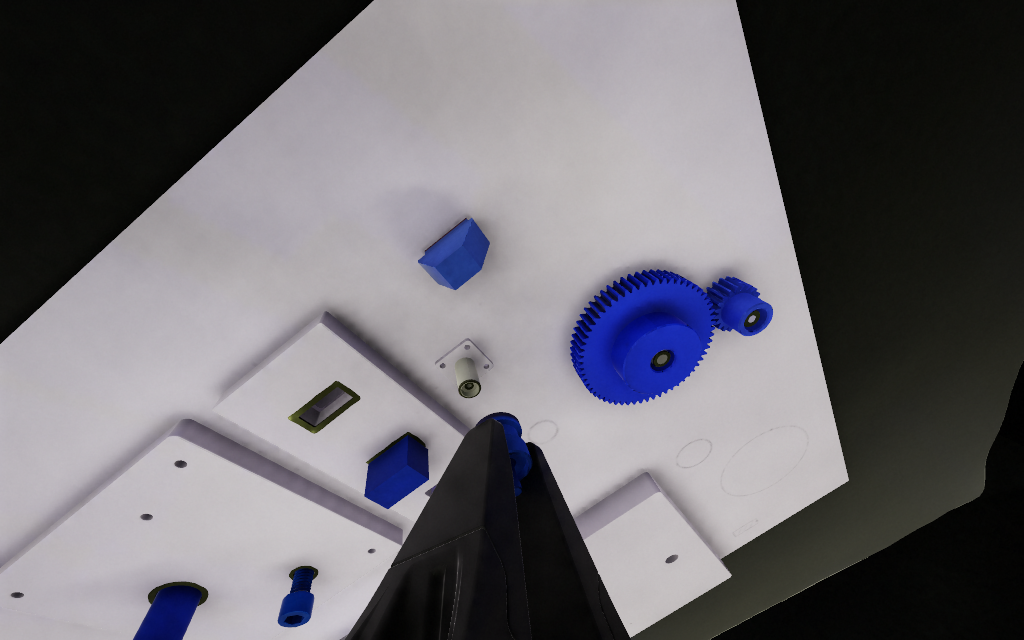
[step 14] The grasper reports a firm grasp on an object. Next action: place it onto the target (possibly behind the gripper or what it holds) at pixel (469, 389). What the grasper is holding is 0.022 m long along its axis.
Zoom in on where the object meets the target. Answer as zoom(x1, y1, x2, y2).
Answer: zoom(370, 300, 610, 540)
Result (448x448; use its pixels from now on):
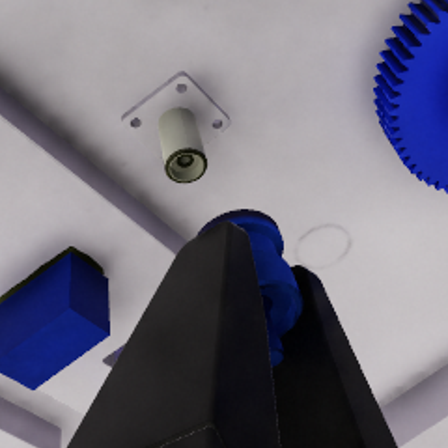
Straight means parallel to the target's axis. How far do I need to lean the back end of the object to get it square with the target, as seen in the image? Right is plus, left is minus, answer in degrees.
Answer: -2°
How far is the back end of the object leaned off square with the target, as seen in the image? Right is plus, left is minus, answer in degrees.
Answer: 2°
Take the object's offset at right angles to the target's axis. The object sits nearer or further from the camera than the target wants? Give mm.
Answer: Nearer, 3.5 mm.
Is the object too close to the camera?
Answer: Yes.
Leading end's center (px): (236, 241)
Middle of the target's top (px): (186, 167)
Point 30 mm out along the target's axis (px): (211, 286)
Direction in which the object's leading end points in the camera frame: [-0.25, -0.46, 0.85]
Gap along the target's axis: 0.0256 m
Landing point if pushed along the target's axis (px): (210, 146)
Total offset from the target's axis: 0.0064 m
